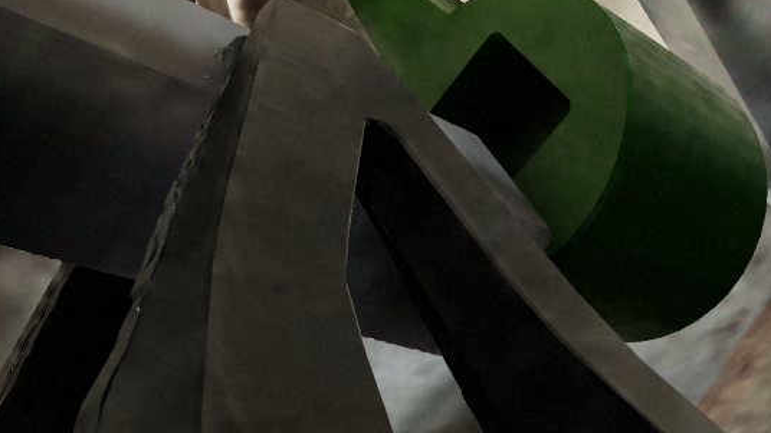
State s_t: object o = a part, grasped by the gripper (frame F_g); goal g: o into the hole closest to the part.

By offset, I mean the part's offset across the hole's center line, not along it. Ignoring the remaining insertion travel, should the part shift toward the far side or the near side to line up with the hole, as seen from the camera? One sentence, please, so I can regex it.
It should shift toward the far side.
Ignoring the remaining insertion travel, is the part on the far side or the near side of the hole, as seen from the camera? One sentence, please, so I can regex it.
It is on the near side.
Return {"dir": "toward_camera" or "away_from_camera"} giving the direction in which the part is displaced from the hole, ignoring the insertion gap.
{"dir": "toward_camera"}
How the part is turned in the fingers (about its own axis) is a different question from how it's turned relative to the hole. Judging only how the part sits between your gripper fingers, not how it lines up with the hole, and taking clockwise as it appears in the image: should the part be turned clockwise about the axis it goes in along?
Yes
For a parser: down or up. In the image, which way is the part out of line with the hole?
down
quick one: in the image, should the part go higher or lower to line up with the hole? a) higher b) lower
a
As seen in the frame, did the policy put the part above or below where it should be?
Below
